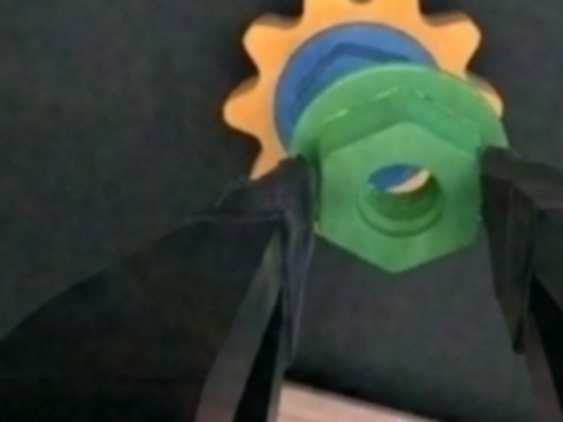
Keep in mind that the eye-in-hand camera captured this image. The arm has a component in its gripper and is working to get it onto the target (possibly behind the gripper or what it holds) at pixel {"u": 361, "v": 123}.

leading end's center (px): (397, 157)
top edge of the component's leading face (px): (400, 60)
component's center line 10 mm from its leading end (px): (400, 192)
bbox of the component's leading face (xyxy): [289, 60, 506, 243]
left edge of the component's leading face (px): (289, 156)
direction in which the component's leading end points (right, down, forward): [0.03, -0.49, 0.87]
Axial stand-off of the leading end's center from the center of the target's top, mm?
Hard to tell when looking along the axis: roughly 16 to 35 mm. A side view would settle it.
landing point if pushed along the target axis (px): (392, 120)
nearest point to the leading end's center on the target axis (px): (362, 161)
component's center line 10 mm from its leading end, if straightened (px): (400, 176)
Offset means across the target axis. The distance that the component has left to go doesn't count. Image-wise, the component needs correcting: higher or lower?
Lower
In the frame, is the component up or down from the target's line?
It's up from the line in the frame.
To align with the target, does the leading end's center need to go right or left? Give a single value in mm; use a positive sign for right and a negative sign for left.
-5.6
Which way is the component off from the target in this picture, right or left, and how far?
Right, 5.6 mm
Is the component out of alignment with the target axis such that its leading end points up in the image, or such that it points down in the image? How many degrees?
15.7° up
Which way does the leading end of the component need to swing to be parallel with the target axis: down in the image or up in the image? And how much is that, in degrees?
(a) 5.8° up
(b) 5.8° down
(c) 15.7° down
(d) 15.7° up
c
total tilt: 15.7°
